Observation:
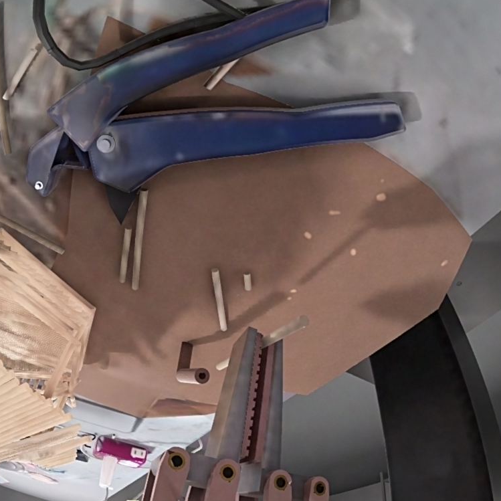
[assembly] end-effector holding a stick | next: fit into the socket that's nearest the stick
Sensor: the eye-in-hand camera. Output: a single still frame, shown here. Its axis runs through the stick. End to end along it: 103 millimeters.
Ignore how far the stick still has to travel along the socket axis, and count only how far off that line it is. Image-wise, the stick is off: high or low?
High
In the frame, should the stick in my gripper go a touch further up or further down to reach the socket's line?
down
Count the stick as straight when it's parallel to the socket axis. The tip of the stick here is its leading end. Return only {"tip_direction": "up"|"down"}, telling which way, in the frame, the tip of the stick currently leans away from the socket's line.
{"tip_direction": "down"}
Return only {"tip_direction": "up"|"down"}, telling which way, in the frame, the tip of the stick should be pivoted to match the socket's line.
{"tip_direction": "up"}
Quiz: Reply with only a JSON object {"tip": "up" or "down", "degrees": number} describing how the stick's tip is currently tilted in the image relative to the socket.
{"tip": "down", "degrees": 8}
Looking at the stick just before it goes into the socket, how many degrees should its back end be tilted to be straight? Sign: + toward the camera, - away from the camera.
-4°
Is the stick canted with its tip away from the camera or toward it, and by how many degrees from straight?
Tip away from the camera, 4°
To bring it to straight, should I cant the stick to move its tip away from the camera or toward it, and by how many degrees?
Tip toward the camera, 4°
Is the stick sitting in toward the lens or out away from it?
out
